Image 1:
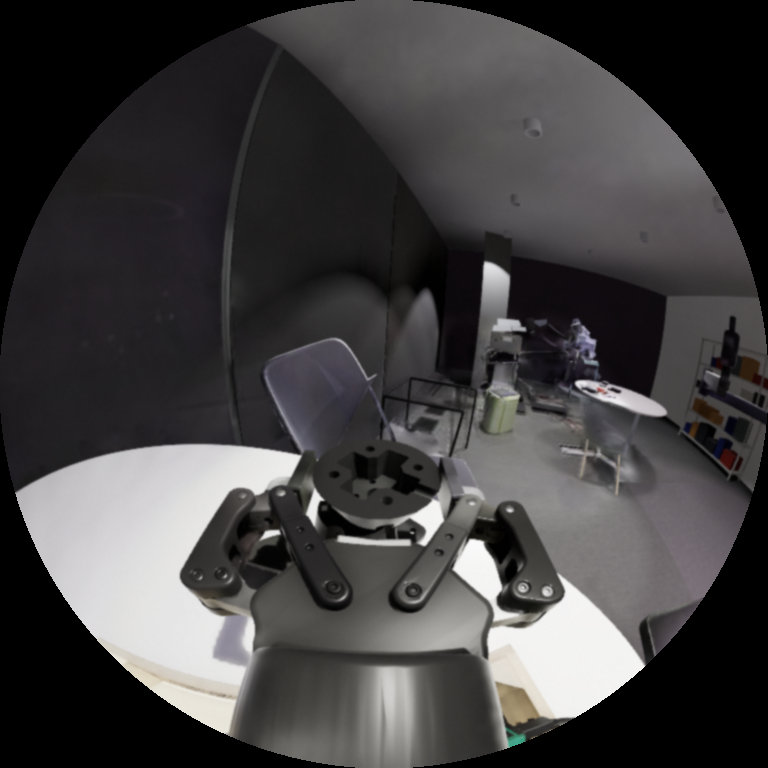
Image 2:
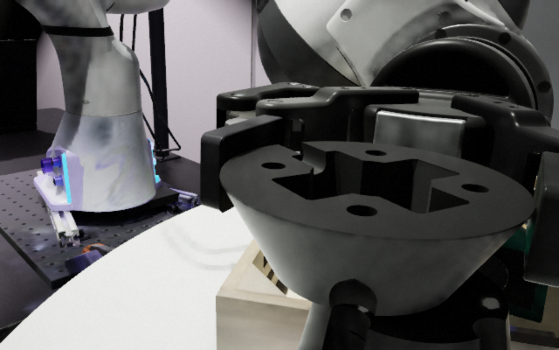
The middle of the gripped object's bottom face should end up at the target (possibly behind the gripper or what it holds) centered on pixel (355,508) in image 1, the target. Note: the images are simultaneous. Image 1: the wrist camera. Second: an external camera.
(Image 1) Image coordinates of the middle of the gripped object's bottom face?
(375, 501)
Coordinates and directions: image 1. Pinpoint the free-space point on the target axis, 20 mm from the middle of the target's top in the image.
(355, 484)
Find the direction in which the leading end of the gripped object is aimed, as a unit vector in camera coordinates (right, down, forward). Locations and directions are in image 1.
[-0.05, 0.95, 0.32]
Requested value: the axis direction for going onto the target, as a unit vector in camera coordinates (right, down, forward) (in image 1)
[-0.06, 0.95, 0.30]
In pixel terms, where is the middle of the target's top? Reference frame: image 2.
(410, 286)
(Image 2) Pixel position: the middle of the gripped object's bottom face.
(361, 266)
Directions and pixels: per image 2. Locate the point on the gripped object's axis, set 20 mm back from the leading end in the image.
(368, 194)
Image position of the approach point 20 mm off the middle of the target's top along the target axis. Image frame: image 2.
(419, 215)
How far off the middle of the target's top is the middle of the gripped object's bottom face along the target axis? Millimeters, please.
4.1 mm
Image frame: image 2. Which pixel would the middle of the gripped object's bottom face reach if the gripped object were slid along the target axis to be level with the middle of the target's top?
(359, 279)
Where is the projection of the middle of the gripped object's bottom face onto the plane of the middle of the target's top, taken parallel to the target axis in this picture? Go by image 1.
(375, 506)
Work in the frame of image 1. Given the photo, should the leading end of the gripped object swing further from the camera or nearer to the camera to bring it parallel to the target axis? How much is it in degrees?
Nearer, 1 degree
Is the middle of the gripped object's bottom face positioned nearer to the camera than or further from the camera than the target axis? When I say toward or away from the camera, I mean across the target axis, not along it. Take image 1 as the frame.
Further
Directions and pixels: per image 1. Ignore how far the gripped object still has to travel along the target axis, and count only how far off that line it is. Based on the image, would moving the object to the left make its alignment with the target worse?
No
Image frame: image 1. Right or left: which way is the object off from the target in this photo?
It's off to the right.
